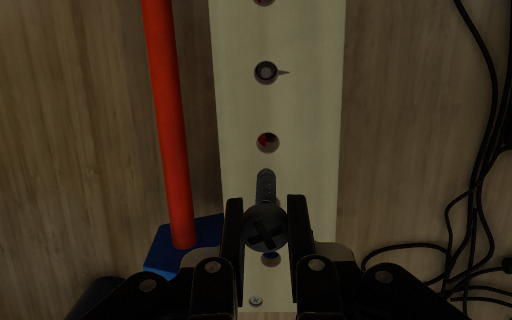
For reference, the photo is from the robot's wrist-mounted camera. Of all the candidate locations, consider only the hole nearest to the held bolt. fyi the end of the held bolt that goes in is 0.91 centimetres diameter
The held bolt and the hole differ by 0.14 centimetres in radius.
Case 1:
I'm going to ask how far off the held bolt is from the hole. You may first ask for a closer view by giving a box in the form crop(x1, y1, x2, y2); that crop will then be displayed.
crop(210, 100, 330, 220)
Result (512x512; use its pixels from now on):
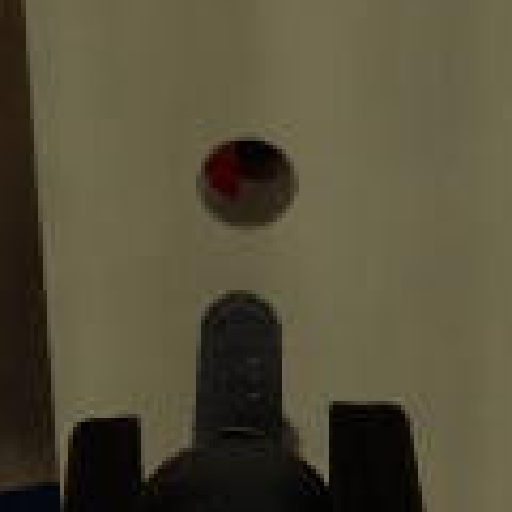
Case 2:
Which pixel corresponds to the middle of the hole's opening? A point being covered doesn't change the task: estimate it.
(247, 183)
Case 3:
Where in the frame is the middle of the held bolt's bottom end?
(240, 310)
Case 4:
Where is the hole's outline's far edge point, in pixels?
(246, 226)
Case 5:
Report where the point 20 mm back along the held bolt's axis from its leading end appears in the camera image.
(238, 403)
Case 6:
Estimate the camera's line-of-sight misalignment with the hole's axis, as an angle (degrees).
23
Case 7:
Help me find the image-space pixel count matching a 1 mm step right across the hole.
7.5
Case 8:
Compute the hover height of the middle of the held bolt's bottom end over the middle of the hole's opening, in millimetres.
41
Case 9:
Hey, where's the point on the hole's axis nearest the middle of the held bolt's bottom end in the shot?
(244, 323)
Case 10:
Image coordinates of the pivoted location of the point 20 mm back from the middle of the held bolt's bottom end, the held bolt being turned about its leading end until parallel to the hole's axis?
(238, 395)
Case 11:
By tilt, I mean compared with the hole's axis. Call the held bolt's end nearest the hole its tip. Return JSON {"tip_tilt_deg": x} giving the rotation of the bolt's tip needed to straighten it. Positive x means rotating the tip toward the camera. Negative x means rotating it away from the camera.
{"tip_tilt_deg": -3}
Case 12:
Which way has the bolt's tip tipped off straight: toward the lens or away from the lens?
Toward the lens, by 3°.
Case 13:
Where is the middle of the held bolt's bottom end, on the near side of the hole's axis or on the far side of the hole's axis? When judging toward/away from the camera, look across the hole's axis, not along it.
near side
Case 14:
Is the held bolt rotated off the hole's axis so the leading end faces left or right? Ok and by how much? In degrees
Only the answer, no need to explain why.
0 degrees
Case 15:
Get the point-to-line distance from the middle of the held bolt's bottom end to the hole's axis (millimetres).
2
